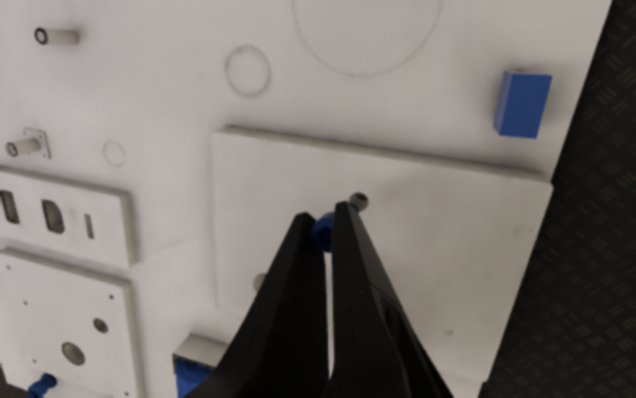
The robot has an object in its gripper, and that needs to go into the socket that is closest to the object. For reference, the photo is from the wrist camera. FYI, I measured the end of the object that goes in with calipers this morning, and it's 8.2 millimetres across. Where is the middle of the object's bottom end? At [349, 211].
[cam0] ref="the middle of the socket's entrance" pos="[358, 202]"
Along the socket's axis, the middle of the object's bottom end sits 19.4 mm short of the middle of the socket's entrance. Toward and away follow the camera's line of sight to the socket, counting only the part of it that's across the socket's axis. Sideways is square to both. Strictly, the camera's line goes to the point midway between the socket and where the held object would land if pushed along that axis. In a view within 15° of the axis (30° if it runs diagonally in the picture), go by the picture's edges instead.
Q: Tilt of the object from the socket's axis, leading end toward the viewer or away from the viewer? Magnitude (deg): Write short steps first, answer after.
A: Leading end at [349, 211]
20 mm back along its center line: [334, 228]
If it were straight, that would be at [337, 233]
The difference has a component of 2.2 px toward the viewer
At about 2.44 px/mm, that's 2.2 / 2.44 = 0.9 mm
Its rear end leans asin(0.9 / 20) = 3° that way, so its leading end points away from the viewer
Answer: 3 degrees away

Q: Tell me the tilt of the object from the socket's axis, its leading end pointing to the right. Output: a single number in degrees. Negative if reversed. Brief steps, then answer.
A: Leading end at [349, 211]
20 mm back along its center line: [334, 228]
If it were straight, that would be at [337, 233]
The difference has a component of 5.0 px to the left
At about 2.79 px/mm, that's 5.0 / 2.79 = 1.8 mm
Its rear end leans asin(1.8 / 20) = 5° that way, so its leading end points to the right
Answer: 5

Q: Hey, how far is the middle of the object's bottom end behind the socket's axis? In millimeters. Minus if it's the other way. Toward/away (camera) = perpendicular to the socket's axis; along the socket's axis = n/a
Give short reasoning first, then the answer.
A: Leading end at [349, 211], socket at [358, 202]
Gap along the axis ≈ 19.4 mm
Pushed straight in, it lands at [358, 195]
Its miss has a component of 5.5 px toward the viewer
Scale that way ≈ 2.02 px/mm
Offset = 5.5 / 2.02 = 2.7 mm
Answer: -2.7

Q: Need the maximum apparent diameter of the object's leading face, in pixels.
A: 20

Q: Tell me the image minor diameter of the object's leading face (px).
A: 18

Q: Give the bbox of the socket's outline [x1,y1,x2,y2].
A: [348, 192, 368, 211]

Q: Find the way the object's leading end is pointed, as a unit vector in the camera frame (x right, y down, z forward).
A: [0.34, -0.27, 0.90]

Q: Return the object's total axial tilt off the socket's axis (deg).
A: 6
